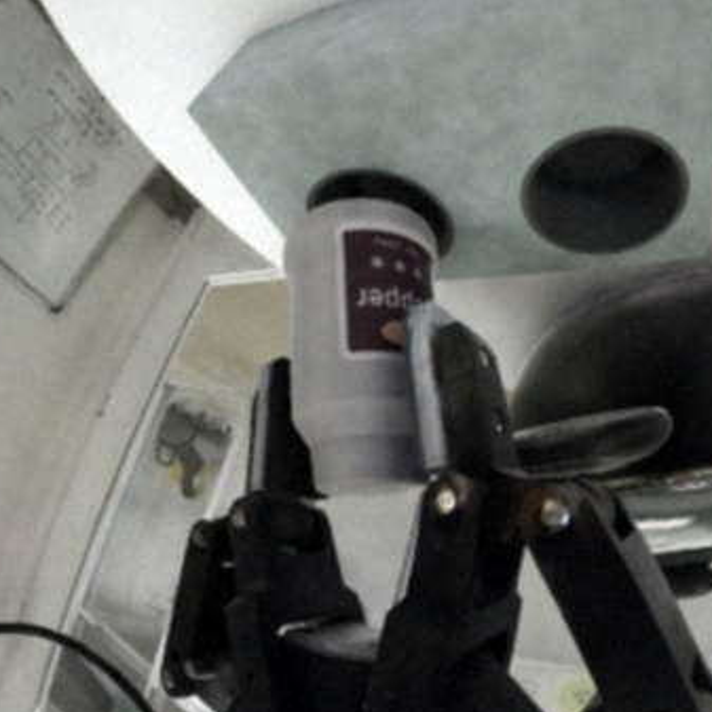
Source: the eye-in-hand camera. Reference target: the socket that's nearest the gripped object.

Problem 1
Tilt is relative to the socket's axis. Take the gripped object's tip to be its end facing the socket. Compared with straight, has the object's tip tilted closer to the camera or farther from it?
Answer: Farther from the camera.
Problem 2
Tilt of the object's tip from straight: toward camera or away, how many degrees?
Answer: Away, 3.3°
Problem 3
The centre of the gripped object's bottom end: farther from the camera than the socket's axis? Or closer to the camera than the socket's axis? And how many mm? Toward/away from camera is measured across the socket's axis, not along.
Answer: Closer, 6.7 mm
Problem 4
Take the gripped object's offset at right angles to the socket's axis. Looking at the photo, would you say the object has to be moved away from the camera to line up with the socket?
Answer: Yes
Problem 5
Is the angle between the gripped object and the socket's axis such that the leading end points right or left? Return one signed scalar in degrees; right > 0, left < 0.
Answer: -15.7
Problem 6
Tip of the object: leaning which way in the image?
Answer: Left
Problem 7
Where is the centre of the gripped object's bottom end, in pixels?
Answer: (359, 248)
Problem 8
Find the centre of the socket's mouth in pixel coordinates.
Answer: (378, 225)
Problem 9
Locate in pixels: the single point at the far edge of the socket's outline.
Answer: (366, 263)
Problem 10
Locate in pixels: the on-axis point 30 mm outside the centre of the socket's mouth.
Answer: (355, 302)
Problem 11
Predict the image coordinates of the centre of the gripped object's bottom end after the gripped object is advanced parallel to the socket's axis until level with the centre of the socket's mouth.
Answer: (372, 210)
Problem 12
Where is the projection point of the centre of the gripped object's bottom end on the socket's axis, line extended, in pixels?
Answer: (366, 264)
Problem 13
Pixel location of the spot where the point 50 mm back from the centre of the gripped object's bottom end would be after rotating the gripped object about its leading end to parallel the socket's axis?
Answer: (309, 405)
